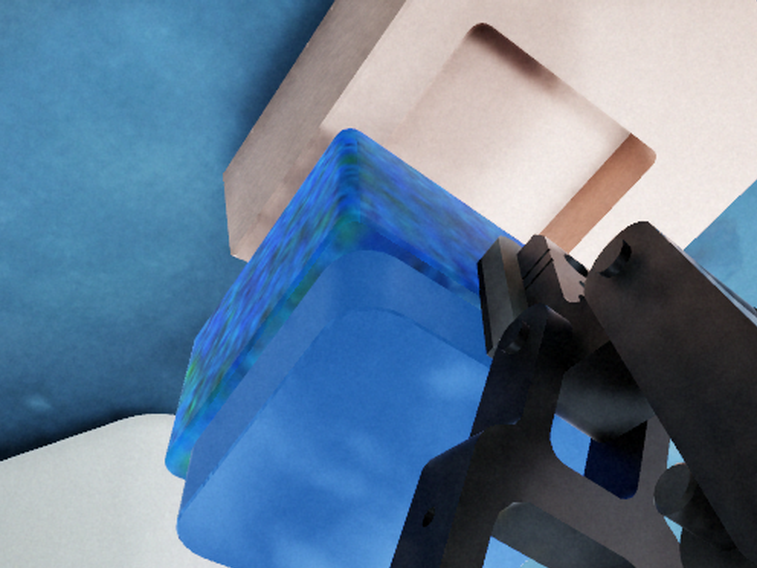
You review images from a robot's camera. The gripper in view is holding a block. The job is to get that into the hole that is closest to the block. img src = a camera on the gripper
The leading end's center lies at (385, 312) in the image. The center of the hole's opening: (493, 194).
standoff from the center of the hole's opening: 28 mm
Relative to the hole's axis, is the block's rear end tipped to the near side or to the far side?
near side
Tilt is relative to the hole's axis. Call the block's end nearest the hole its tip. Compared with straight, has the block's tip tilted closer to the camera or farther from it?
Farther from the camera.
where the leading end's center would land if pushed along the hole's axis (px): (365, 239)
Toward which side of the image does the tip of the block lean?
Right
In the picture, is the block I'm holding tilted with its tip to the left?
No
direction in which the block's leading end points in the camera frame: [-0.14, -0.58, 0.80]
